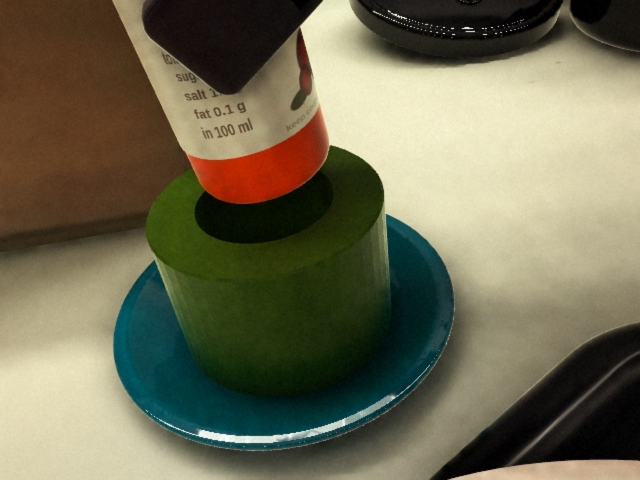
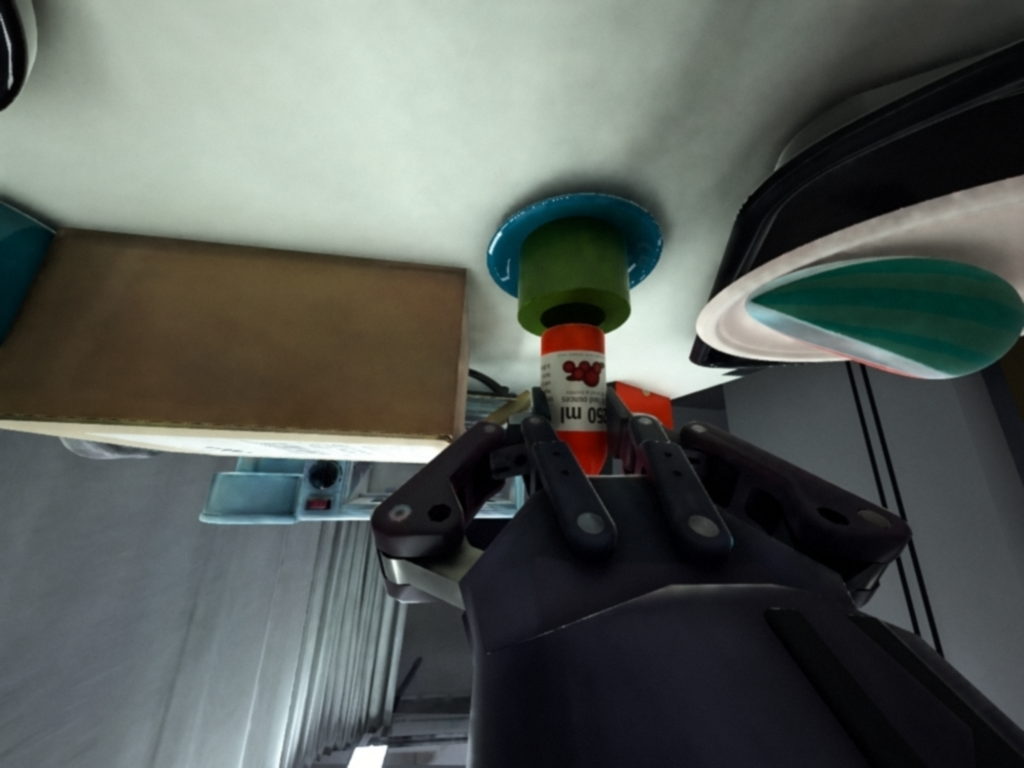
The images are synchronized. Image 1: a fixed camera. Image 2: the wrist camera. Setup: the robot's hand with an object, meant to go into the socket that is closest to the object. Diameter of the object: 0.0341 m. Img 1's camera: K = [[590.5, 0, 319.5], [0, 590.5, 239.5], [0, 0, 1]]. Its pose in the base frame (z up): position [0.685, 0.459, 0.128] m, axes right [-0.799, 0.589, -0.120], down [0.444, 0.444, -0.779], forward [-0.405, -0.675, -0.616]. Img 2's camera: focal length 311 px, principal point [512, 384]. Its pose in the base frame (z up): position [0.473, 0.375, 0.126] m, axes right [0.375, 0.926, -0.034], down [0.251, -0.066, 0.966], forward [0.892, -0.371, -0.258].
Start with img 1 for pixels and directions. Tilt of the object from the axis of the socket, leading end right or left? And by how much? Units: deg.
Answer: 7 degrees right
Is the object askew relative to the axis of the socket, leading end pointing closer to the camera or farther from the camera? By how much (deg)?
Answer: 1 degree farther
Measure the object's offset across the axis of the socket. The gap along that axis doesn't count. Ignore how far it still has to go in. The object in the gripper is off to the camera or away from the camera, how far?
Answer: Away from the camera, 1 mm.
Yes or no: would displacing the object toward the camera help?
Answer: Yes
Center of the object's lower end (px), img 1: [266, 167]
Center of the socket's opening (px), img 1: [264, 199]
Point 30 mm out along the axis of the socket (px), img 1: [240, 89]
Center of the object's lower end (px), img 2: [572, 331]
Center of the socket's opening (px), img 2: [572, 319]
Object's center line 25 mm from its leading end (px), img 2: [572, 377]
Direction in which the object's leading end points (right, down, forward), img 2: [0.02, -0.99, 0.13]
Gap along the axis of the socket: 9 mm
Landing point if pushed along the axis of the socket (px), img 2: [572, 317]
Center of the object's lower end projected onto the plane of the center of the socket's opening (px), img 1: [272, 195]
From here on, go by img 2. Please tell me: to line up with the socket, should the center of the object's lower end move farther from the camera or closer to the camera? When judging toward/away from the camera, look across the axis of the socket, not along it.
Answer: Farther
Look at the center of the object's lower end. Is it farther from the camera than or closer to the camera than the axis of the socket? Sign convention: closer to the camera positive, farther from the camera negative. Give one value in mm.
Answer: 2
